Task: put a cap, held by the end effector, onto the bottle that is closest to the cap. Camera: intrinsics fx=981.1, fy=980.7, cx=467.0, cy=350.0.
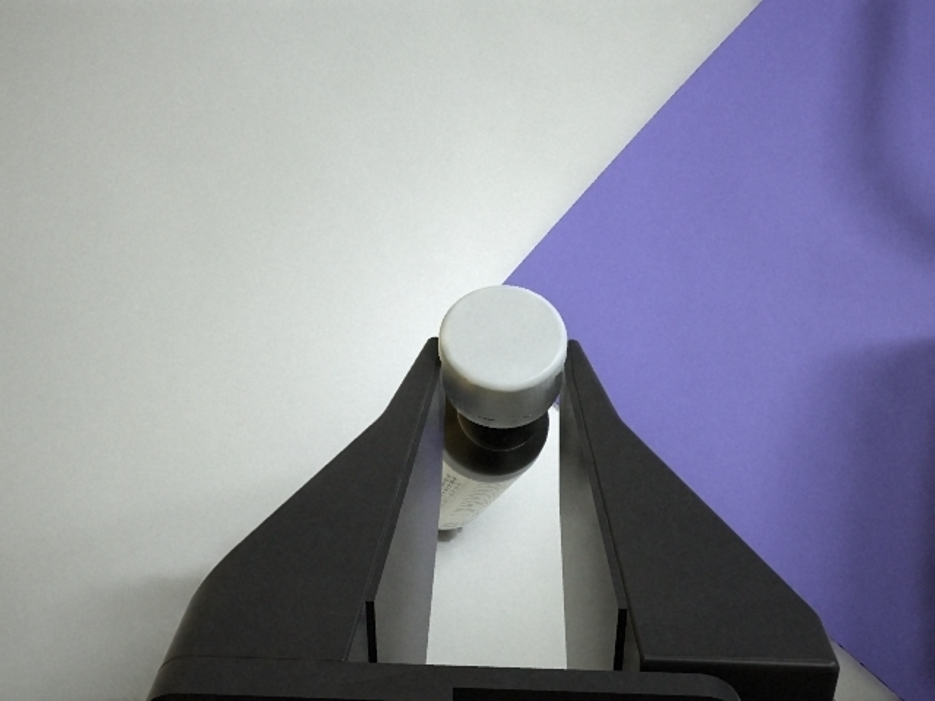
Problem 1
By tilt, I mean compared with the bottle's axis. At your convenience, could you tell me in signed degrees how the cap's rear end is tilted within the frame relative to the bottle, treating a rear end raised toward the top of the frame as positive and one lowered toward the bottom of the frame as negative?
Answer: +12°

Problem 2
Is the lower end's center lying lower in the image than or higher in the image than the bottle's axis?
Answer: higher

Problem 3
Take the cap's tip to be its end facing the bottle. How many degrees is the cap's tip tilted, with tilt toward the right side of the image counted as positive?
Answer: 12°

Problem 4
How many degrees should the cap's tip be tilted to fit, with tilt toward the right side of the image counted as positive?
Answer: -12°
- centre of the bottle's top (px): (503, 403)
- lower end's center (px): (501, 376)
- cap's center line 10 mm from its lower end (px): (502, 345)
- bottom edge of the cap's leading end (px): (502, 429)
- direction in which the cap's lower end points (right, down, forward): [0.02, 0.54, 0.84]
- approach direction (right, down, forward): [-0.19, 0.35, 0.92]
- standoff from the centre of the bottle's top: 13.2 mm
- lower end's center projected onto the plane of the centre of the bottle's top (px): (486, 398)
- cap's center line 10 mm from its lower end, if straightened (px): (515, 357)
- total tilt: 17°
